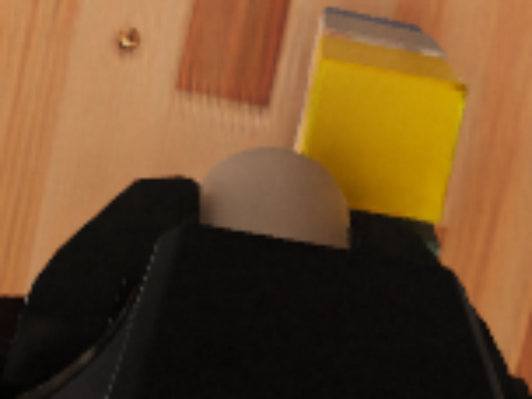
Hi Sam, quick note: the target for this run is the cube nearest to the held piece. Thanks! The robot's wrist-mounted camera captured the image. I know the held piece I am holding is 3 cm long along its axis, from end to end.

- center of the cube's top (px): (381, 143)
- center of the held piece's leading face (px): (268, 218)
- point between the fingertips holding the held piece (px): (264, 255)
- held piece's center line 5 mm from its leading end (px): (267, 233)
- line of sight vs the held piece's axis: 31°
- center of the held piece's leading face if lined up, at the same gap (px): (386, 158)
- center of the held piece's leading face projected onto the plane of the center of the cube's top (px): (271, 199)
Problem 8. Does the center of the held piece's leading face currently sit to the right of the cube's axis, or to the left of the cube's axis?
left
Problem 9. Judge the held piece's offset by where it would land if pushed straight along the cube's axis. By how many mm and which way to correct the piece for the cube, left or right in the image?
22 mm right
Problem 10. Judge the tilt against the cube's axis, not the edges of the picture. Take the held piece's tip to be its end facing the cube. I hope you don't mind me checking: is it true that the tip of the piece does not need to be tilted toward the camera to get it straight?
Yes
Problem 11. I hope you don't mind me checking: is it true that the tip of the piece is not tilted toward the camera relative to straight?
No
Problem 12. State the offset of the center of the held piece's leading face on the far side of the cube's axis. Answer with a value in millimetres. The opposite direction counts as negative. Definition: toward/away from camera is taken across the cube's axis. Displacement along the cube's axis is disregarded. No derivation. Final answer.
10
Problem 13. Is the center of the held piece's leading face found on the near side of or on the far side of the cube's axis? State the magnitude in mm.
far side, 10 mm
